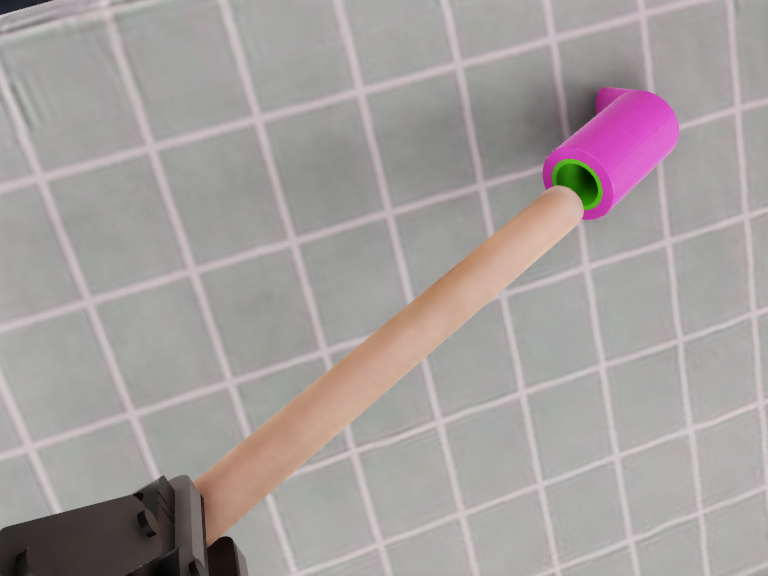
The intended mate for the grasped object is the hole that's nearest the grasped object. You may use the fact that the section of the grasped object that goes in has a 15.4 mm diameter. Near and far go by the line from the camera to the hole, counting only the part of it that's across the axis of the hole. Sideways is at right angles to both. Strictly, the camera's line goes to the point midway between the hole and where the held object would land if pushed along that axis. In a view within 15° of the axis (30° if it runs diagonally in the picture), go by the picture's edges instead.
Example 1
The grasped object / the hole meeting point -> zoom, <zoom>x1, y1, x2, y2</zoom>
<zoom>480, 150, 640, 310</zoom>
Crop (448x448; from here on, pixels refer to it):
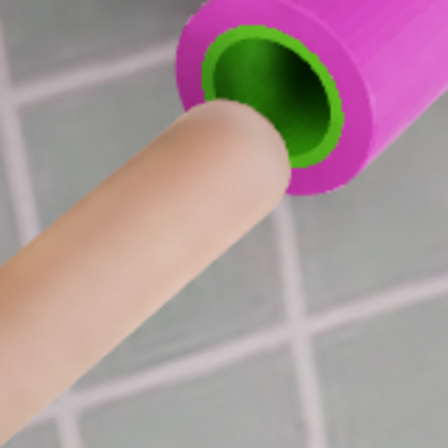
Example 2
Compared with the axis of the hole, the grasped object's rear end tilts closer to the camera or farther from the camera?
farther
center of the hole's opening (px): [270, 97]
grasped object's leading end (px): [250, 142]
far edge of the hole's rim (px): [234, 130]
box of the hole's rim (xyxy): [213, 37, 330, 156]
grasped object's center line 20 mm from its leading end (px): [144, 232]
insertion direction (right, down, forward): [0.66, -0.55, 0.51]
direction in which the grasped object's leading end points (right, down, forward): [0.71, -0.57, 0.42]
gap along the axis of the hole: 7 mm
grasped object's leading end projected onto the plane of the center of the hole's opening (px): [283, 113]
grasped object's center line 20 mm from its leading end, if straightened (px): [156, 227]
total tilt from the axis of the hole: 6.3 degrees
